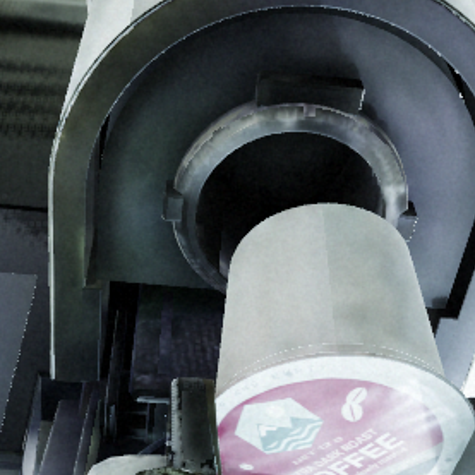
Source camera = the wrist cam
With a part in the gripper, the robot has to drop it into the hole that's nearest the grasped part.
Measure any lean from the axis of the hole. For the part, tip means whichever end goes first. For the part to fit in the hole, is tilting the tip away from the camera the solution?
Yes
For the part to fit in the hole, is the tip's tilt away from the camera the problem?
No
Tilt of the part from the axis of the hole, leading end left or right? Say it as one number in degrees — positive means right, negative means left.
+2
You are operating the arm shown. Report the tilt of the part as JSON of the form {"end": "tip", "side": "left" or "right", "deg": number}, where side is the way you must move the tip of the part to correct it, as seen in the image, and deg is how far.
{"end": "tip", "side": "left", "deg": 2}
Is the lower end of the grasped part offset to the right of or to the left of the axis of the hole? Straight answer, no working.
Right
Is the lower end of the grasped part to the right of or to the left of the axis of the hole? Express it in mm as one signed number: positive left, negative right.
-5.0
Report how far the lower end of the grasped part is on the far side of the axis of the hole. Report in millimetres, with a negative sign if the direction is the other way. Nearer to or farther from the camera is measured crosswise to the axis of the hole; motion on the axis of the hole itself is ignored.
-9.6
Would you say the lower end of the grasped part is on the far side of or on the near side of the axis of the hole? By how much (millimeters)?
9.6 mm to the near side
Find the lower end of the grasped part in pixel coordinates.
(319, 271)
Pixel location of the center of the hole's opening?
(289, 220)
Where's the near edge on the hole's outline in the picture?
(277, 133)
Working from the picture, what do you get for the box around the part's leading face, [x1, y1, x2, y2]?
[229, 200, 410, 332]
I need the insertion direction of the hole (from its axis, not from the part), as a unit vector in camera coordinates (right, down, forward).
[0.01, -0.66, 0.75]
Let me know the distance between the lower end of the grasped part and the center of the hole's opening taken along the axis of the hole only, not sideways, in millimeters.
36.9
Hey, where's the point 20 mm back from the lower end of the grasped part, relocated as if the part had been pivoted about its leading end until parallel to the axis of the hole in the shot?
(327, 330)
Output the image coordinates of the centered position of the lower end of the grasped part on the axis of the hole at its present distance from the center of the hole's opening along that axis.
(300, 311)
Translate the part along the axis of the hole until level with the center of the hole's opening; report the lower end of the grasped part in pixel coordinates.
(306, 182)
